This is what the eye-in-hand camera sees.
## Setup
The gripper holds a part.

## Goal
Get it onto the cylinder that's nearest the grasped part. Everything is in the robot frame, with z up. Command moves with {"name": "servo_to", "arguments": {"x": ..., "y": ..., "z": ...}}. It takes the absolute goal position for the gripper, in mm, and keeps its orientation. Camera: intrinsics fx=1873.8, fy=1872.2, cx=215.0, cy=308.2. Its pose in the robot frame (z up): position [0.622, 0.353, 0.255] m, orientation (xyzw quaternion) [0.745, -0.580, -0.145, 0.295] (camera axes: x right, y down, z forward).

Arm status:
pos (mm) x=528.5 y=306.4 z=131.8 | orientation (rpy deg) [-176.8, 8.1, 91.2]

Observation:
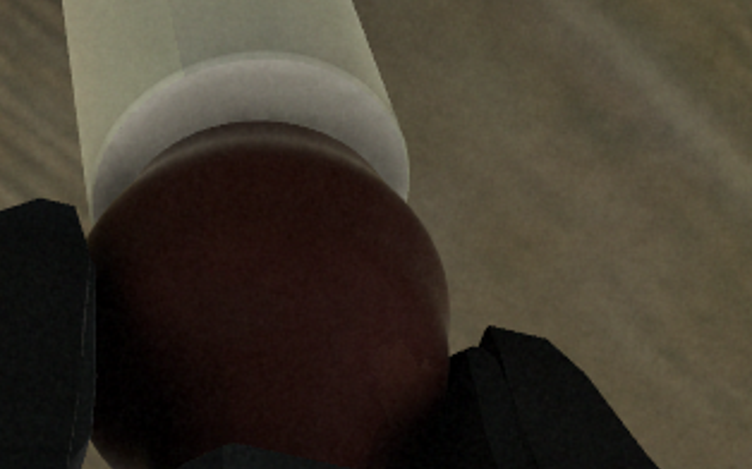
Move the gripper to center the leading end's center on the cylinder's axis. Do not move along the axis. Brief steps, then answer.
Now at x=528.5 y=306.4 z=131.8
Move by x=1.7 y=0.6 z=0.0
x: 528.5 + 1.7 = 530.2
y: 306.4 + 0.6 = 307.0
z: 131.8 + 0.0 = 131.8
Answer: {"name": "servo_to", "arguments": {"x": 530.2, "y": 307.0, "z": 131.8}}
